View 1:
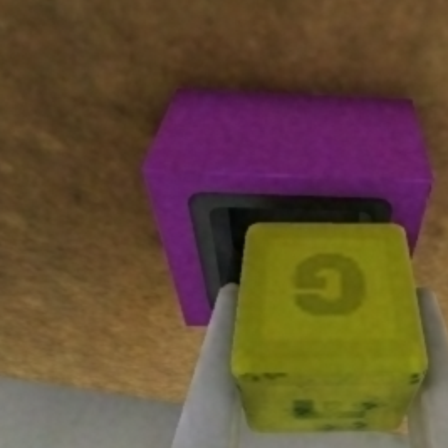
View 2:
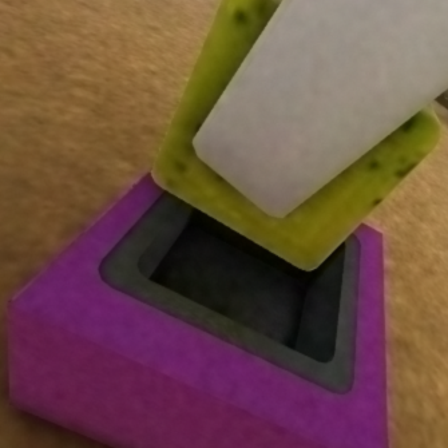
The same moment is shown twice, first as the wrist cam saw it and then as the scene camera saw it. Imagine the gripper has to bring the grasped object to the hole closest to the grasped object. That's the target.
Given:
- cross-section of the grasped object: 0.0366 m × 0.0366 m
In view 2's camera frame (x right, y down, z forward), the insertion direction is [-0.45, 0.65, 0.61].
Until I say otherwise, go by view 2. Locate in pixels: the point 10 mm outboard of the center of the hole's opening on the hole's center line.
(282,220)

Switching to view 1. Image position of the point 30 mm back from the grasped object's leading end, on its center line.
(326,377)

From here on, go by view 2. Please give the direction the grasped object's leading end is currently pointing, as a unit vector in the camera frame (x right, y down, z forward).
[-0.52, 0.62, 0.58]

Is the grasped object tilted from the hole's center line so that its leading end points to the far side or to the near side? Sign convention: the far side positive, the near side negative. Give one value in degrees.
-1

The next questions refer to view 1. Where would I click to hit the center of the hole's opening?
(291,263)

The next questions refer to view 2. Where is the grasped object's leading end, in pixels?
(252,188)

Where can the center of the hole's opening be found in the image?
(262,251)

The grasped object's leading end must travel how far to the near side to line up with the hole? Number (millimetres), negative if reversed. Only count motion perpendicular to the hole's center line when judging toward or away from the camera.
+8

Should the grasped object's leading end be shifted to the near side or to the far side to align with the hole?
near side

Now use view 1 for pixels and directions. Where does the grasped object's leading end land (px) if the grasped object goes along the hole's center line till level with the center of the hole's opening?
(324,243)

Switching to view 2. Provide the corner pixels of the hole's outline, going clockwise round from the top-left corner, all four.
(211,165), (346,239), (333,369), (129,270)

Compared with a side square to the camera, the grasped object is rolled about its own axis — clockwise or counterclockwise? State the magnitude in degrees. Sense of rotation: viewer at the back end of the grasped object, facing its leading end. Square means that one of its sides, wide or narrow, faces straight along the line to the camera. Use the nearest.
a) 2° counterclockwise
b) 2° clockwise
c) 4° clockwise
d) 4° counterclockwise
d

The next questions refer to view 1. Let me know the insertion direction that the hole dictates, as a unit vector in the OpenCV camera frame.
[-0.01, -0.71, 0.71]

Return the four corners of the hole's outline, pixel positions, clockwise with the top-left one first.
(207,206), (373,212), (357,308), (224,305)

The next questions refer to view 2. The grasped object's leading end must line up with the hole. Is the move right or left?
right

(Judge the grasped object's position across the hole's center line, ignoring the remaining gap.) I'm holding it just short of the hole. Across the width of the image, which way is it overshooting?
To the left.

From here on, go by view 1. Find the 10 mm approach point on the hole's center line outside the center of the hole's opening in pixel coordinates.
(289,291)

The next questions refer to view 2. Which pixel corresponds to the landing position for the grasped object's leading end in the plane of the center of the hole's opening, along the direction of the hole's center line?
(240,211)

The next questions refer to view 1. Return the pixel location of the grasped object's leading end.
(324,265)

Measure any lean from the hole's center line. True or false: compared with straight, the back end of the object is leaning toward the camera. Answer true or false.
false

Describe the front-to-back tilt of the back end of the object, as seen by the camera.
Leaning away from the camera

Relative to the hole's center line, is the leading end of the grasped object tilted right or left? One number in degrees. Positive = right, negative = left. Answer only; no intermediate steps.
-1
